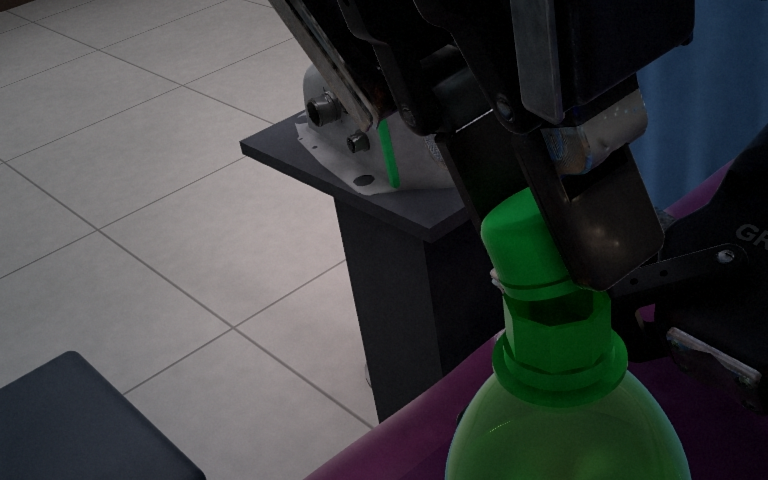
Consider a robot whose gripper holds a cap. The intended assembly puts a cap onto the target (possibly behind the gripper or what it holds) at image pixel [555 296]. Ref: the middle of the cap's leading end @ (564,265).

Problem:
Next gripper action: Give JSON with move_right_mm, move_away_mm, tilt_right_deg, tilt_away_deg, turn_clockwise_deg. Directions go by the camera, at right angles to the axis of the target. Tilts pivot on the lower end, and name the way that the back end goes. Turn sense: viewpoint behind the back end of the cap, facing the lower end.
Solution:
{"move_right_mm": -2.2, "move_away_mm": -2.3, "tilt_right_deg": 18, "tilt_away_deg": -10, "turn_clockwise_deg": 0}
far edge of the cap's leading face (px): (566,238)
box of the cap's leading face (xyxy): [503, 232, 628, 301]
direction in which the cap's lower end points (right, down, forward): [0.41, 0.86, 0.31]
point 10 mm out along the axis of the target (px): (554,261)
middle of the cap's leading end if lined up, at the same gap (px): (554,271)
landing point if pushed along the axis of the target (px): (565,290)
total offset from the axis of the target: 3.2 mm
